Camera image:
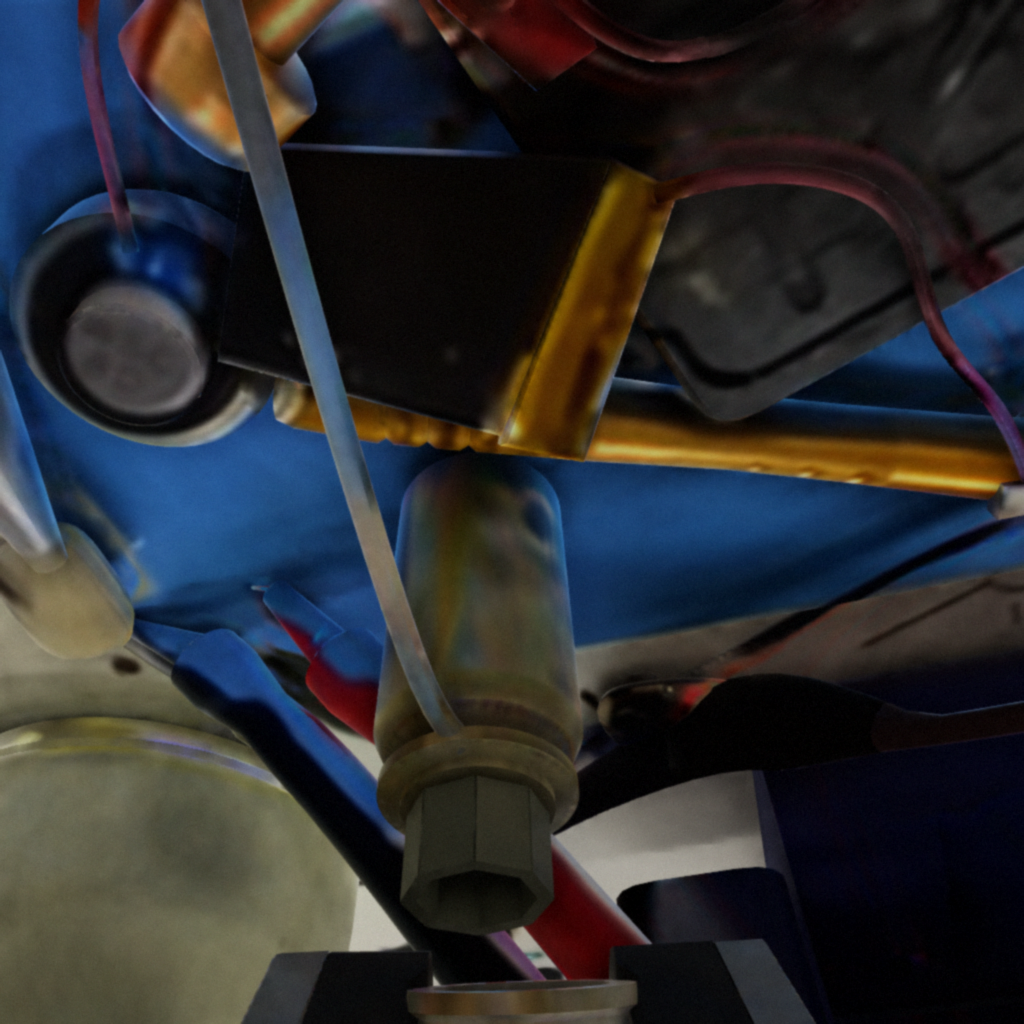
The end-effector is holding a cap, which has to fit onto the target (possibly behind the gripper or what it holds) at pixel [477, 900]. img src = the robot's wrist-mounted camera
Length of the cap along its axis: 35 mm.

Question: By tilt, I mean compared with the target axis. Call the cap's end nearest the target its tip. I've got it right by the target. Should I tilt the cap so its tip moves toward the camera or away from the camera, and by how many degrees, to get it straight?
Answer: Tip away from the camera, 23.8°
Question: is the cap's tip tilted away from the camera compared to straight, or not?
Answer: no
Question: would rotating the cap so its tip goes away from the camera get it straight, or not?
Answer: yes
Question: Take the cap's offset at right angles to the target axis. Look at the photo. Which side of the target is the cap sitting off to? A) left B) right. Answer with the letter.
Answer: B
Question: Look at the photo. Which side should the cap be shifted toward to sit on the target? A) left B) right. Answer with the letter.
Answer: A
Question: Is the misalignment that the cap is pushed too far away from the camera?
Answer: Yes
